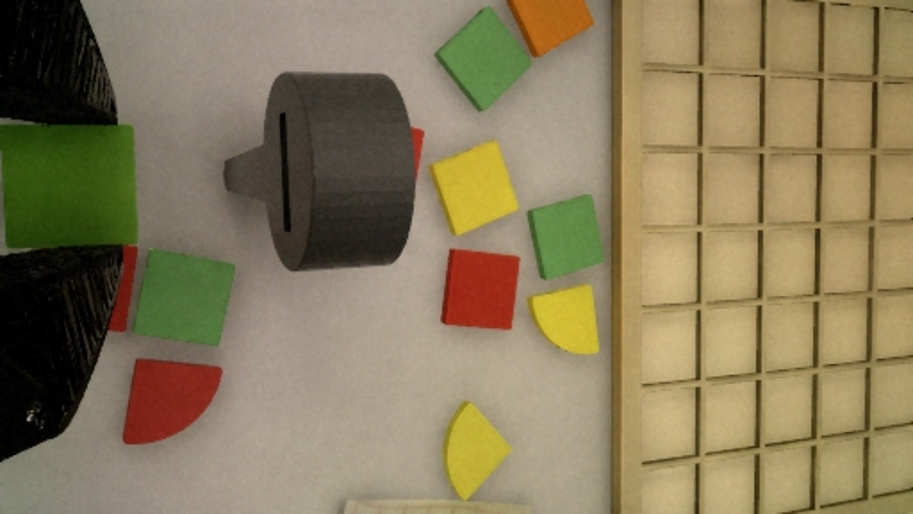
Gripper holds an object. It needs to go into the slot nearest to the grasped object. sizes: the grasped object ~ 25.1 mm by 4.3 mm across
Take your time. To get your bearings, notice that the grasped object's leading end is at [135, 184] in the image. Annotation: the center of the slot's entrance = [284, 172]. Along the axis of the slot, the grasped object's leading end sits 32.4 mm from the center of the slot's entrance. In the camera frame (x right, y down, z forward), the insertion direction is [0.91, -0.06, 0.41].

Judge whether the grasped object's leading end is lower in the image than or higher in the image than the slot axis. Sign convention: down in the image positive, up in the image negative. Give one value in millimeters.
1.7
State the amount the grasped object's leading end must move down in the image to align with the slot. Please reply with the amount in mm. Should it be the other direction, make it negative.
-1.7
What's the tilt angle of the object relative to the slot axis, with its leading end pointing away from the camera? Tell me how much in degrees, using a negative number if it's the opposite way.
-7
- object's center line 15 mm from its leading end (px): [59, 185]
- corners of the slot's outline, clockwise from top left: [279, 114], [285, 112], [290, 232], [284, 231]
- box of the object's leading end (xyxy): [133, 124, 138, 244]
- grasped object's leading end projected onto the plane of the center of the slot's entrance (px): [286, 180]
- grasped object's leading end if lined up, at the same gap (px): [134, 176]
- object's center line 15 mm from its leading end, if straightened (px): [59, 187]
